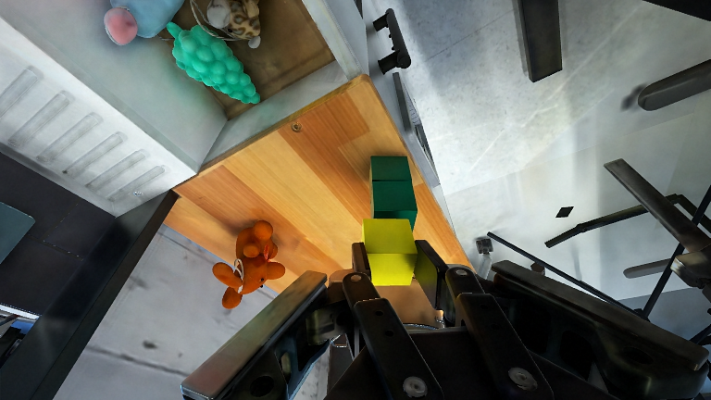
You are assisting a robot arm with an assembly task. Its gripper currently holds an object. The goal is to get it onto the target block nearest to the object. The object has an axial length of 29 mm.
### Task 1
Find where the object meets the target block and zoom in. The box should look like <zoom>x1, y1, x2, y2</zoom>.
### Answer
<zoom>300, 180, 420, 300</zoom>
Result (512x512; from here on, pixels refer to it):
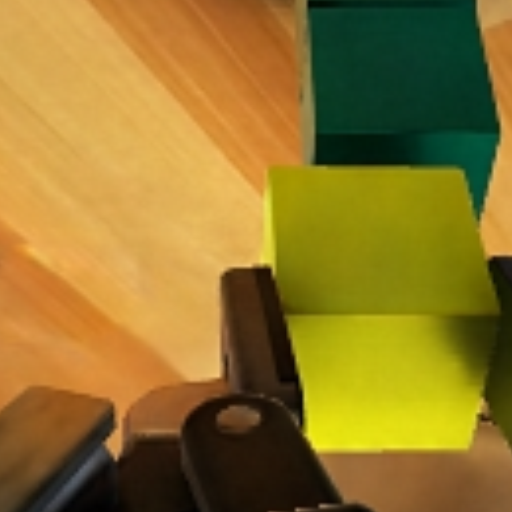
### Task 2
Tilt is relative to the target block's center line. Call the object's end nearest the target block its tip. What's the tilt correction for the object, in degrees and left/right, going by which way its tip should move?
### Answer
3° right
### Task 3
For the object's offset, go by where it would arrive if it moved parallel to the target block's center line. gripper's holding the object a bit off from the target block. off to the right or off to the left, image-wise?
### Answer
to the left
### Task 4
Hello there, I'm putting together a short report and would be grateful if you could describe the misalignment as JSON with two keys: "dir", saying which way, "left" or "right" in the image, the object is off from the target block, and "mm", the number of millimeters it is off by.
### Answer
{"dir": "left", "mm": 7.4}
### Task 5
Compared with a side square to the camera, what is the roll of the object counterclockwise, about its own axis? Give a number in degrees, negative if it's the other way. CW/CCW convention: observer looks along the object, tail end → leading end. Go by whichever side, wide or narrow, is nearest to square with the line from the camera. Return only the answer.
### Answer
-11
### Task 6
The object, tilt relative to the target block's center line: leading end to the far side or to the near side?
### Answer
far side
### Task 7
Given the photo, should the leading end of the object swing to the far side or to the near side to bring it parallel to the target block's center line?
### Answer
near side
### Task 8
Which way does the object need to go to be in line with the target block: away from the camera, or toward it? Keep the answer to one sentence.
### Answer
It needs to go away from the camera.
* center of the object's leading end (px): (356, 235)
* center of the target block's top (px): (399, 192)
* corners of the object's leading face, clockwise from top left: (267, 164), (463, 165), (438, 300), (258, 299)
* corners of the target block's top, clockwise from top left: (314, 131), (504, 132), (476, 246), (305, 246)
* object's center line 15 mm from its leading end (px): (367, 307)
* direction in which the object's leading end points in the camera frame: [-0.03, -0.60, 0.80]
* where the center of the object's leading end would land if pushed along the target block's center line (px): (352, 181)
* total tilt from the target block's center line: 9 degrees
